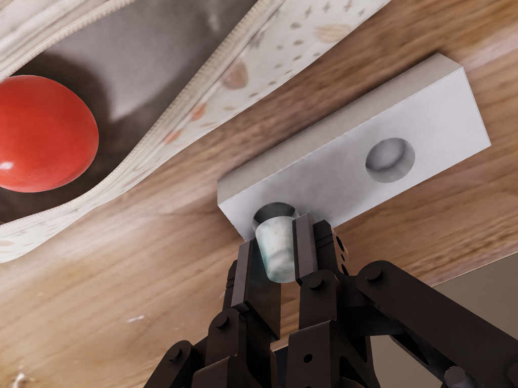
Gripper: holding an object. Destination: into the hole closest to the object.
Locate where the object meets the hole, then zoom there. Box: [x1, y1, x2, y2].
[210, 180, 330, 300]
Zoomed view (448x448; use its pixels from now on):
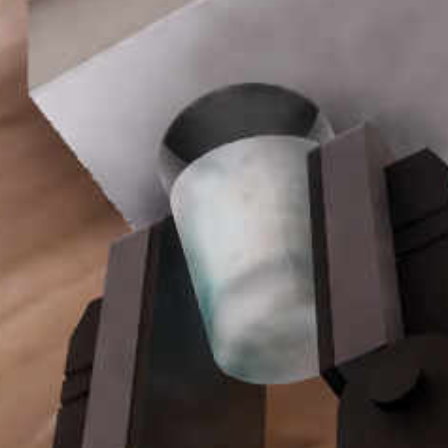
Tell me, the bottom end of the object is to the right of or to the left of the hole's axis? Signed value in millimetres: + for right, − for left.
0.1
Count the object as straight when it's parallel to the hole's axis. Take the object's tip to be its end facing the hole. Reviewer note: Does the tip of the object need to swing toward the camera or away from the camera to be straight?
The tip needs to swing 22° away from the camera.
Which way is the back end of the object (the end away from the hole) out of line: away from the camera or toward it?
Away from the camera
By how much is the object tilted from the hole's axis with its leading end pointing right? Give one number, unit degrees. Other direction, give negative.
-2
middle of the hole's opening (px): [247, 159]
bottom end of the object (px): [254, 187]
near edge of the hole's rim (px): [232, 85]
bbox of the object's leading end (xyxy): [170, 135, 338, 235]
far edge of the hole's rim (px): [262, 230]
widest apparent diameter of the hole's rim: 179 px
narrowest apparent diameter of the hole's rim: 148 px
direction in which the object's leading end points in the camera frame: [-0.17, -0.76, 0.62]
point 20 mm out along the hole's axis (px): [270, 267]
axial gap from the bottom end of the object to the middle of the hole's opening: 5.5 mm
